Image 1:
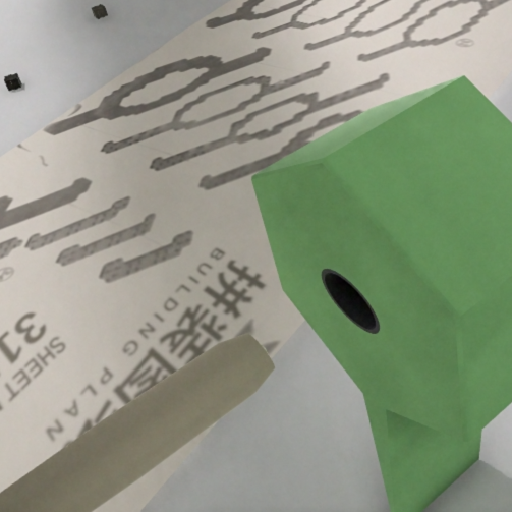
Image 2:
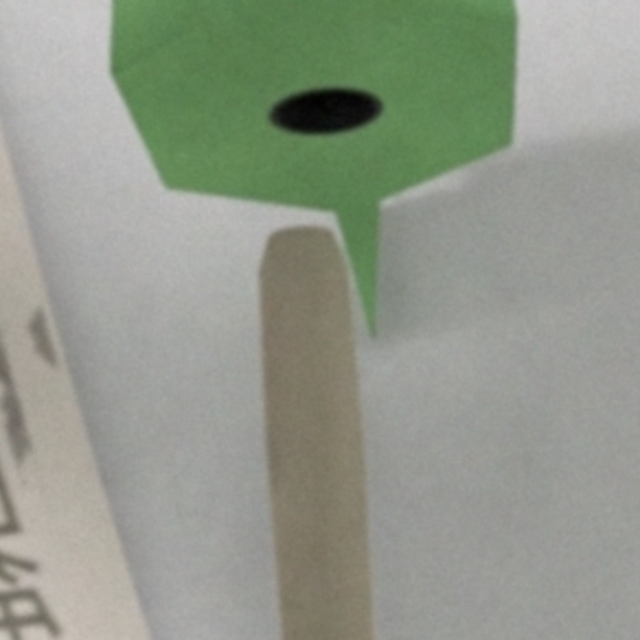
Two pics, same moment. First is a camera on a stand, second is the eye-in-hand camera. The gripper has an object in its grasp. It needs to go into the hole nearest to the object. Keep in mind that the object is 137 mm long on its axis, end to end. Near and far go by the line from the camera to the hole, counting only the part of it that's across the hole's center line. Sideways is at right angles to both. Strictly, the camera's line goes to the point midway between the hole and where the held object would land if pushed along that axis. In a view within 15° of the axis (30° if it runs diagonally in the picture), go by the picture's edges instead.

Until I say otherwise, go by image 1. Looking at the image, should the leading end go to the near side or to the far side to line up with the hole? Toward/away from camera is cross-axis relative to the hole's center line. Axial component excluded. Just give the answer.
Near side
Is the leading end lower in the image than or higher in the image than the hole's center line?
Higher
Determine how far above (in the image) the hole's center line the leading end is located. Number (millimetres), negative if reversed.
1.8
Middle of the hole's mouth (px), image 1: (349, 300)
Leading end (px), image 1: (265, 347)
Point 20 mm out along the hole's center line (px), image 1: (256, 366)
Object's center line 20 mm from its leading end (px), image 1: (165, 418)
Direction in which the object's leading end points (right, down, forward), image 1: [0.78, -0.50, 0.38]
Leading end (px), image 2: (300, 229)
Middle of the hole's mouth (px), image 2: (326, 112)
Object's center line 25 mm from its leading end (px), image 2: (312, 411)
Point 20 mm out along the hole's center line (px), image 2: (338, 243)
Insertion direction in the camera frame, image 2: [-0.06, -0.89, 0.46]
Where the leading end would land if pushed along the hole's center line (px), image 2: (292, 129)
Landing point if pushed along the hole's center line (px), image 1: (334, 299)
